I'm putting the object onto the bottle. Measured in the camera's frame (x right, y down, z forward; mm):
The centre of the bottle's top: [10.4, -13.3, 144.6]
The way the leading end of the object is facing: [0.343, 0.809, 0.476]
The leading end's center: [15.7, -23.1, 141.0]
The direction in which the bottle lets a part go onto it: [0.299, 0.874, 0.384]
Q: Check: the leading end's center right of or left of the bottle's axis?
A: Right

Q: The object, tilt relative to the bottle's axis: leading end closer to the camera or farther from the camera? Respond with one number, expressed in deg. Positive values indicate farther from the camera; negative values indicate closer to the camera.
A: +6.4

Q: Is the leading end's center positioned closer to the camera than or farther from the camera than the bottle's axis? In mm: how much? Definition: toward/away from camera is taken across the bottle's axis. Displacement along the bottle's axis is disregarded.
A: Farther, 0.7 mm

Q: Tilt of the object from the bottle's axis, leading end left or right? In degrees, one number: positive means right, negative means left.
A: +2.8
